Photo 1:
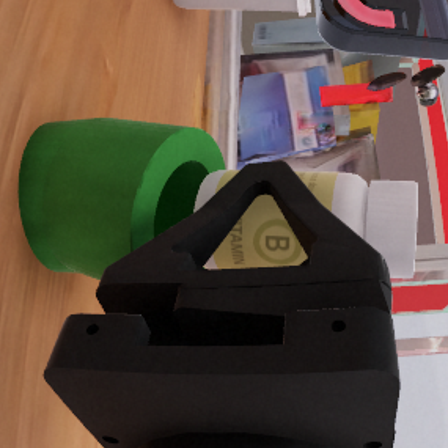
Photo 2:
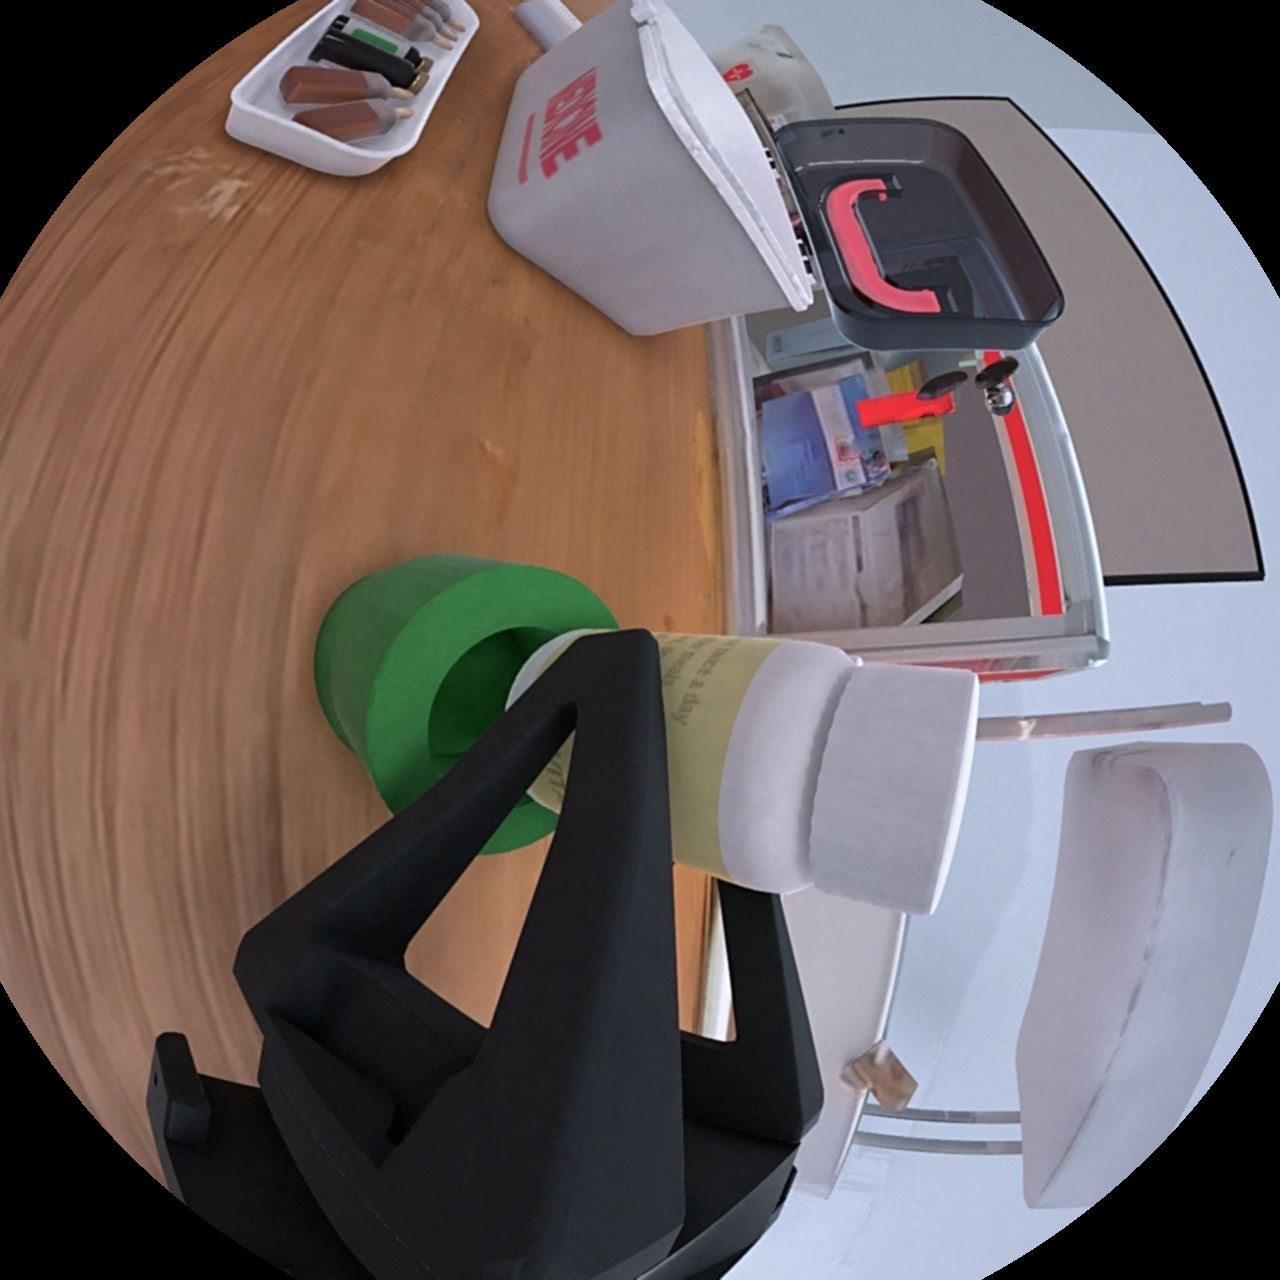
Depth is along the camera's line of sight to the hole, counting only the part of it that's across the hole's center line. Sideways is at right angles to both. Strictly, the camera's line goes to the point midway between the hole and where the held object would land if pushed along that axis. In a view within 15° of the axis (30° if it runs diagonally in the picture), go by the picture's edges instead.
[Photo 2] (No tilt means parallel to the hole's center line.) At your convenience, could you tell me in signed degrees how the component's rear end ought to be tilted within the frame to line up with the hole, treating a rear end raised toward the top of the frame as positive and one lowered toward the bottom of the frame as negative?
-10°

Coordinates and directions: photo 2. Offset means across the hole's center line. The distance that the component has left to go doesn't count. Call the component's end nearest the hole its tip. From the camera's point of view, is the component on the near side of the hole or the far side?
The far side.

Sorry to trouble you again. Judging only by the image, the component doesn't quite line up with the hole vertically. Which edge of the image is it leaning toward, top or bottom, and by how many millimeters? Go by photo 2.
Top, 6 mm

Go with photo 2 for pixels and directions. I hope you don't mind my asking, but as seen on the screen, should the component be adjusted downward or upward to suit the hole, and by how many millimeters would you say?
Downward, 6 mm

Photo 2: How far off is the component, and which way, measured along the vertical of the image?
6 mm toward the top
